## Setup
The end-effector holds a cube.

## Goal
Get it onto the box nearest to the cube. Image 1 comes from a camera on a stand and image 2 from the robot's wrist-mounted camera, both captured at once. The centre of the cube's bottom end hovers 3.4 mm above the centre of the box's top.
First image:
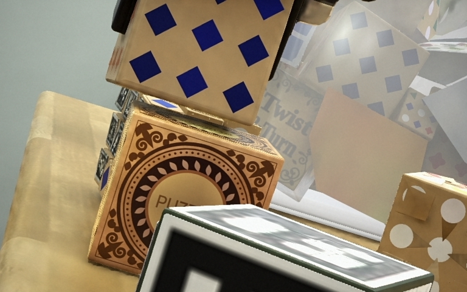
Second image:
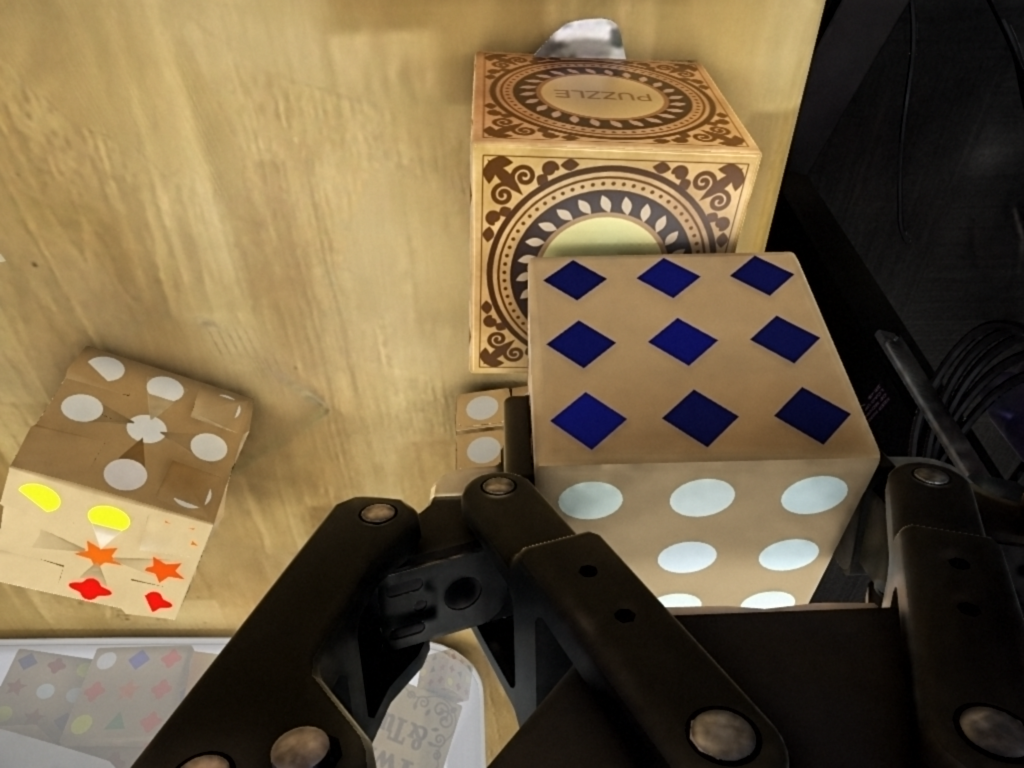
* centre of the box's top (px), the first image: (204, 126)
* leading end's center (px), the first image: (175, 103)
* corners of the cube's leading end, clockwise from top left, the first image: (103, 81), (114, 83), (253, 128), (229, 121)
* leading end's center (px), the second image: (647, 347)
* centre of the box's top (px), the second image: (601, 274)
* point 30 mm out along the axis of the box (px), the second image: (619, 361)
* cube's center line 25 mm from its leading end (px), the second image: (662, 428)
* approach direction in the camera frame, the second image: [-0.03, -0.66, 0.75]
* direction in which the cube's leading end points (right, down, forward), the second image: [-0.01, -0.72, 0.69]
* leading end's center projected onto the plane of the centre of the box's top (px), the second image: (645, 338)
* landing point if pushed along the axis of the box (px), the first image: (172, 112)
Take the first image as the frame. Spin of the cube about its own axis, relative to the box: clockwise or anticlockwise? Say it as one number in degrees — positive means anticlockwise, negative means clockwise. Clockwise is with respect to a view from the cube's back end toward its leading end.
4
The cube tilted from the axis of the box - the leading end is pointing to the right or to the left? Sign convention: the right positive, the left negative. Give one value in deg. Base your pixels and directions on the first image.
0
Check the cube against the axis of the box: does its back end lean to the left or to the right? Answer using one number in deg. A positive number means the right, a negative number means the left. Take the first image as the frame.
0
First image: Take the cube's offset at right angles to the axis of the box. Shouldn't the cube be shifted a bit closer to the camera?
Yes
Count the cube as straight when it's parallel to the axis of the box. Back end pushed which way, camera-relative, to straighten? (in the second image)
Toward the camera.
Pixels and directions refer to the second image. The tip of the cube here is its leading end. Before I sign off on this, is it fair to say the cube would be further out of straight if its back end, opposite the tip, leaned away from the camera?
Yes
